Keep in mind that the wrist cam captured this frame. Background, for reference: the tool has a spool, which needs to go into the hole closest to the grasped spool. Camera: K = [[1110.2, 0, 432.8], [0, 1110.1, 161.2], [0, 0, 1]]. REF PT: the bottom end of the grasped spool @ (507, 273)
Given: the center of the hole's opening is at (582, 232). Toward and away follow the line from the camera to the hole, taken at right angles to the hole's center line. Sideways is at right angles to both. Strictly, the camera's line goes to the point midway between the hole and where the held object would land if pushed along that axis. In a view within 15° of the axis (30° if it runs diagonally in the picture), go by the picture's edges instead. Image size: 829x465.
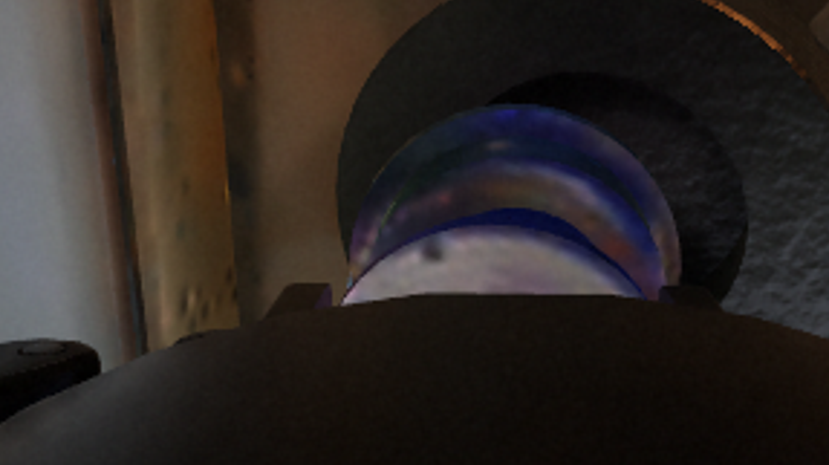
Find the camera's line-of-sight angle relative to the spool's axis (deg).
21 degrees
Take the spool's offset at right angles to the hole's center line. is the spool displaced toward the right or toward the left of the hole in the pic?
toward the left
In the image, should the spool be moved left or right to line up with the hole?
Right
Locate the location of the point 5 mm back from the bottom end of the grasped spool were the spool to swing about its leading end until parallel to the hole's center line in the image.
(500, 286)
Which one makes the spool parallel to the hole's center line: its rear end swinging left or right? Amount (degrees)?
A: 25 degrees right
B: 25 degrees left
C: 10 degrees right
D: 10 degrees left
D
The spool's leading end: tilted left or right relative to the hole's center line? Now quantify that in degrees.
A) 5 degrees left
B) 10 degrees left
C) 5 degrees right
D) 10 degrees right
B
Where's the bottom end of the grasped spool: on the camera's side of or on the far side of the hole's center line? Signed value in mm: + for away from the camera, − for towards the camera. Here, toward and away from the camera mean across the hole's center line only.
+4.0
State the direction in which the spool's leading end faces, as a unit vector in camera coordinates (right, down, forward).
[0.07, -0.26, 0.96]
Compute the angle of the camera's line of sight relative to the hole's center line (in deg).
27 degrees
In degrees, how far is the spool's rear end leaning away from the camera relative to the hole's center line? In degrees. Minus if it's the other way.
-11
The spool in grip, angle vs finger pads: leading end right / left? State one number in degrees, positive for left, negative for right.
-1
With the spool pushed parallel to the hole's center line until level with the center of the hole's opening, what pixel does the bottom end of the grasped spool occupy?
(531, 229)
